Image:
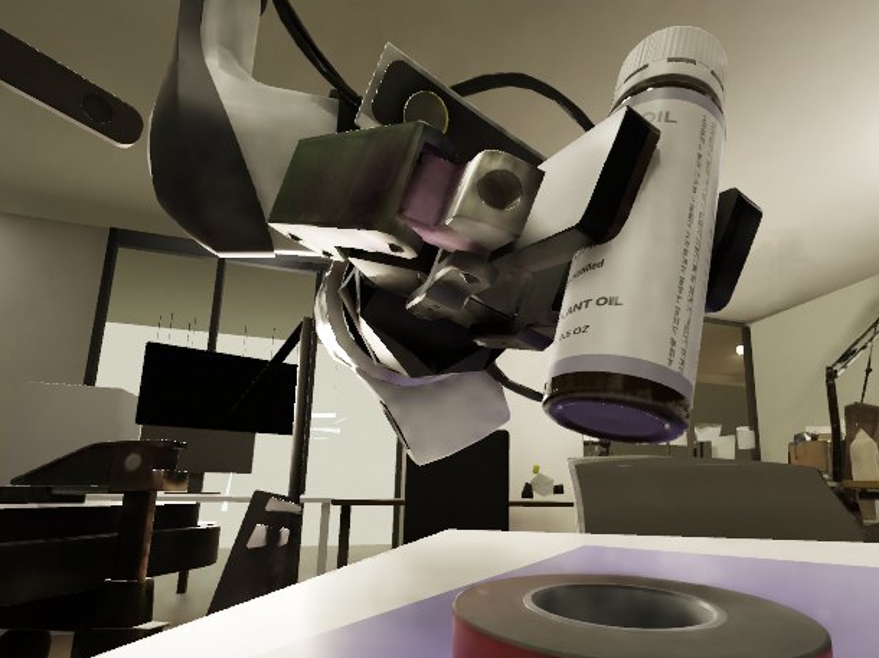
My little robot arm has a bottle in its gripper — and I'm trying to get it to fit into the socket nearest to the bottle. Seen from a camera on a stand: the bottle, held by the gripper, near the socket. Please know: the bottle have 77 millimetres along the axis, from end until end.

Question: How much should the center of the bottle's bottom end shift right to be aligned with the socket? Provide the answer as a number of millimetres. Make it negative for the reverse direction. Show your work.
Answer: Bottom at (610, 424), socket at (617, 602)
Gap along the axis ≈ 27.7 mm
Pushed straight in, it lands at (616, 604)
Its miss has a component of 1.2 px left
Scale that way ≈ 6.8 px/mm
Offset = 1.2 / 6.8 = 0.2 mm
Answer: 0.2

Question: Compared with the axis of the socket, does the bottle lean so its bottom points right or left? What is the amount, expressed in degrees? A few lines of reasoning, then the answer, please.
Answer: Bottom at (610, 424)
50 mm back along its center line: (653, 180)
If it were straight, that would be at (601, 149)
The difference has a component of 53.4 px right
At about 5.69 px/mm, that's 53.4 / 5.69 = 9.4 mm
Its upper end leans asin(9.4 / 50) = 11° that way, so its bottom points left
Answer: left, 11°

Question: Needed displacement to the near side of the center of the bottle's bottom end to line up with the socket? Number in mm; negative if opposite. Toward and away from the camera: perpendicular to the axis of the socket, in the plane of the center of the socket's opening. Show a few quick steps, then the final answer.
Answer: Bottom at (610, 424), socket at (617, 602)
Gap along the axis ≈ 27.7 mm
Pushed straight in, it lands at (616, 604)
Its miss has a component of 1.3 px to the near side
Scale that way ≈ 1.54 px/mm
Offset = 1.3 / 1.54 = 0.8 mm
Answer: -0.8

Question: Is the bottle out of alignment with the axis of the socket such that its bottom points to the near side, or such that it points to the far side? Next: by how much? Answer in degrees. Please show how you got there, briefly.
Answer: If it were straight, the bottle would be seen about 97° from end-on
It's seen about 107° from end-on
Its upper end leans 107 - 97 = 10° to the far side, so its bottom points to the near side
Answer: near side, 10°

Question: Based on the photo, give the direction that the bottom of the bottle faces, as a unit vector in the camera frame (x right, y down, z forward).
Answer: [-0.24, 0.93, -0.28]

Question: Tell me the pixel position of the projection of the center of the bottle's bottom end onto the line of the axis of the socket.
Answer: (611, 425)
